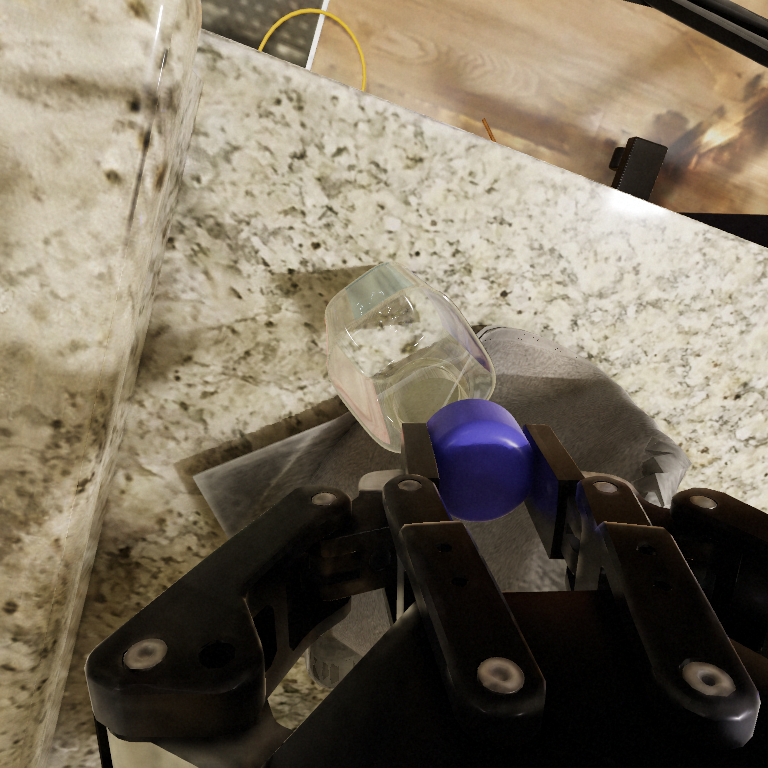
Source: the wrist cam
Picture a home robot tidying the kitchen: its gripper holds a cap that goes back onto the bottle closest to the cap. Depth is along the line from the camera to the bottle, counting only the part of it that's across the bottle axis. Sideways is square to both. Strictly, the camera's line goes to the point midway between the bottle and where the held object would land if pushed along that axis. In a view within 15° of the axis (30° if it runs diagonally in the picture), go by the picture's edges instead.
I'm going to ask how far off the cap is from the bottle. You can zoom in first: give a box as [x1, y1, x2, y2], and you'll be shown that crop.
[370, 350, 550, 530]
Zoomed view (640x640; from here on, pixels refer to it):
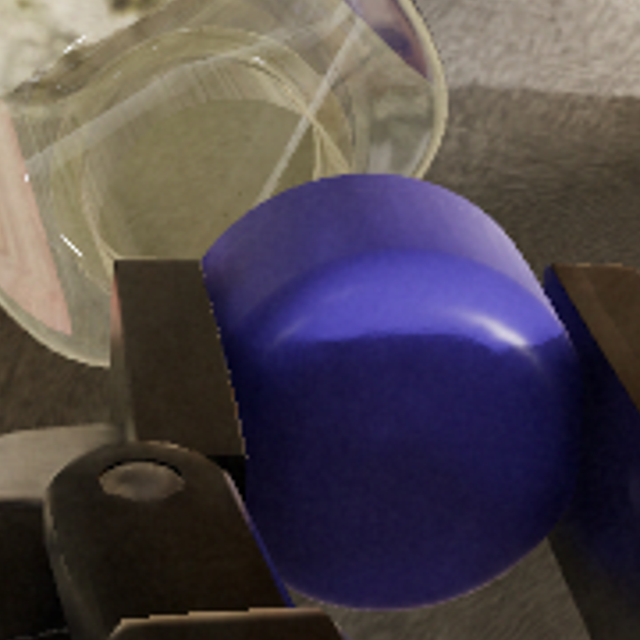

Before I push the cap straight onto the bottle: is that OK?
No. Tilt the cap's back end 4.0° right, pivoting on its leading end. Shift the cap 5 mm left and 4 mm towards the camera. Then push it straight on.

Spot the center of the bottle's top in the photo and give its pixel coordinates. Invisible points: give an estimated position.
[229, 224]

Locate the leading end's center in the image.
[356, 345]

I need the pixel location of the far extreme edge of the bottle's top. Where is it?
[289, 329]

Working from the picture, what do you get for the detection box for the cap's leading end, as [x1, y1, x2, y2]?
[171, 171, 539, 509]

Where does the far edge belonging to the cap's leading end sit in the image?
[435, 487]

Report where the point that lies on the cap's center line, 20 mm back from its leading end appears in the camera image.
[402, 457]

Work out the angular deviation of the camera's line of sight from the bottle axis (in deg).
22.9°

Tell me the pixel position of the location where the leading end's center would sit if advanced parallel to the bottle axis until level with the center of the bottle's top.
[289, 233]
